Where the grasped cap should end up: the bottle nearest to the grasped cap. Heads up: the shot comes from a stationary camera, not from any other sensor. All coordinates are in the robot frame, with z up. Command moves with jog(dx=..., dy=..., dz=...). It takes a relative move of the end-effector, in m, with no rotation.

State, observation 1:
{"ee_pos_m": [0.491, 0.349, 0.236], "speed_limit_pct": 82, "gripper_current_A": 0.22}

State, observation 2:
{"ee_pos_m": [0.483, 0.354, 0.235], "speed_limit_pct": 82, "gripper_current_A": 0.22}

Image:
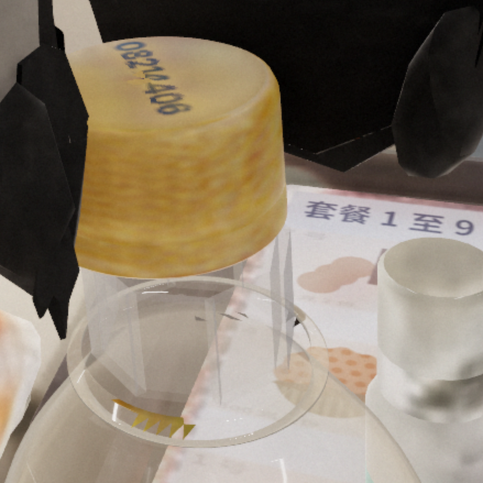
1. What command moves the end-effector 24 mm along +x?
jog(dx=0.024, dy=0.000, dz=0.000)
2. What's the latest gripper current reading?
0.22 A
